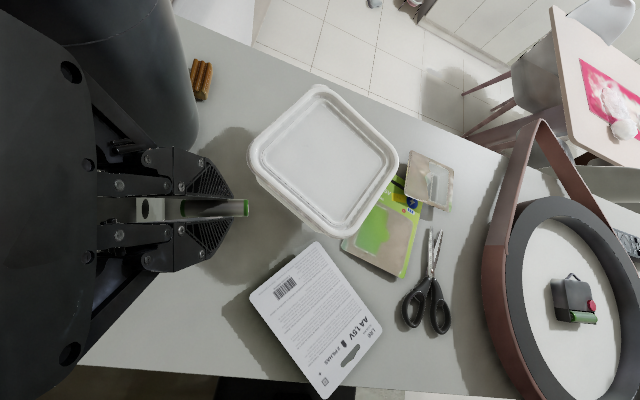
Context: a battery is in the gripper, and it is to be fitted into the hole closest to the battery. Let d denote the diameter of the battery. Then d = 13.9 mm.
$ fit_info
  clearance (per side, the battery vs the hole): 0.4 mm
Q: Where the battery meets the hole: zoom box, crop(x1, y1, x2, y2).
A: crop(110, 150, 260, 300)
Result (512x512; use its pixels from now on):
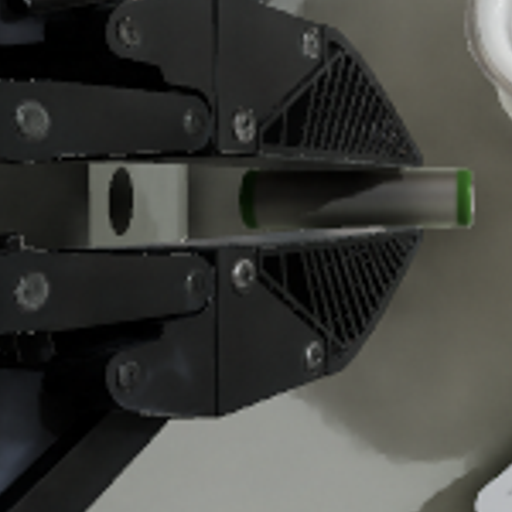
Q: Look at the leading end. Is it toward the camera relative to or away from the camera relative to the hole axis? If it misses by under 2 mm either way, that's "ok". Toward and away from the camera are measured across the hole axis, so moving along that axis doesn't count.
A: Away
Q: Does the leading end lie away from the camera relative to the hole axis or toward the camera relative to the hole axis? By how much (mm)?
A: 4.9 mm away
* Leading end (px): (242, 199)
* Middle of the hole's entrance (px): (121, 201)
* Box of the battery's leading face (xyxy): [232, 170, 250, 228]
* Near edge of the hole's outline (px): (108, 201)
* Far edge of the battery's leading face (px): (250, 199)
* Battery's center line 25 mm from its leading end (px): (360, 198)
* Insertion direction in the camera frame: [-0.94, -0.01, -0.33]
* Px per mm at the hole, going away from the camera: 1.7
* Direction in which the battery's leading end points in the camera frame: [-0.97, 0.00, -0.26]
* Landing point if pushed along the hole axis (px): (129, 199)
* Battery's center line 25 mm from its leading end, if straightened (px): (361, 199)
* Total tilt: 4°
